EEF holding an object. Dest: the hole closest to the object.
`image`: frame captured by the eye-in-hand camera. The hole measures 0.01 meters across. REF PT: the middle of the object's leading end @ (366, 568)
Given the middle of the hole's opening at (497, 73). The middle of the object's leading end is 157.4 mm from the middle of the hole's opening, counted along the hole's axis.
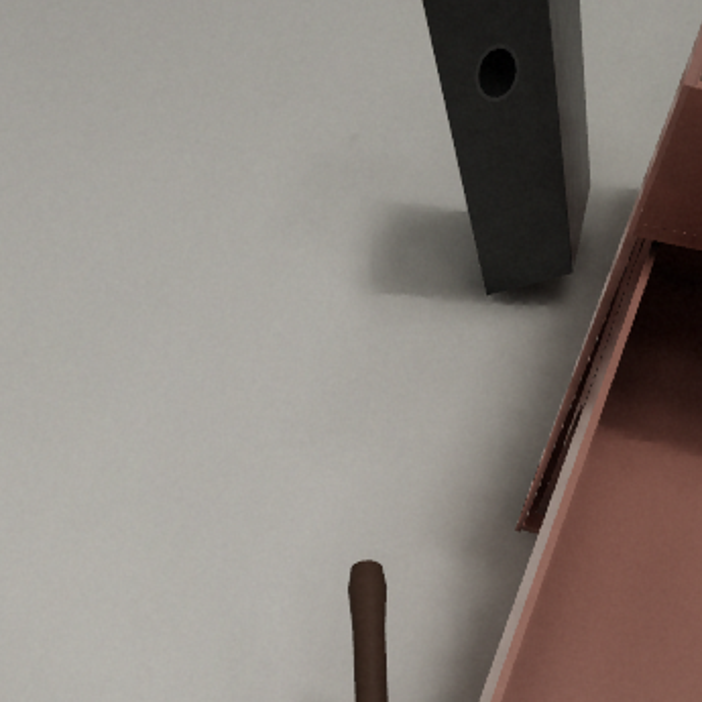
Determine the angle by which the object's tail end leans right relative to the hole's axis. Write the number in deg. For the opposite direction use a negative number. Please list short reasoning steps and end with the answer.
Leading end at (366, 568)
20 mm back along its center line: (369, 656)
If it were straight, that would be at (344, 652)
The difference has a component of 25.6 px right
At about 4.84 px/mm, that's 25.6 / 4.84 = 5.3 mm
Its tail end leans asin(5.3 / 20) = 15° that way, so its leading end points left
Answer: 15
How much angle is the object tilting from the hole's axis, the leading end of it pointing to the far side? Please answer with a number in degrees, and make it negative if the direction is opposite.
-1
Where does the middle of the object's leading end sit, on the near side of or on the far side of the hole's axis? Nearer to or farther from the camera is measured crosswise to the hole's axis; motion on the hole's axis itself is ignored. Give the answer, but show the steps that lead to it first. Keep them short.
Leading end at (366, 568), hole at (497, 73)
Gap along the axis ≈ 157.4 mm
Pushed straight in, it lands at (498, 65)
Its miss has a component of 7.9 px to the near side
Scale that way ≈ 4.96 px/mm
Offset = 7.9 / 4.96 = 1.6 mm
Answer: Near side
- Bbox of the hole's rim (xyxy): [478, 48, 515, 97]
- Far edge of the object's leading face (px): (364, 576)
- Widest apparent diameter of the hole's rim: 50 px
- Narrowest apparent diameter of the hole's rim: 37 px
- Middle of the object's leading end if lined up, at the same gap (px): (366, 572)
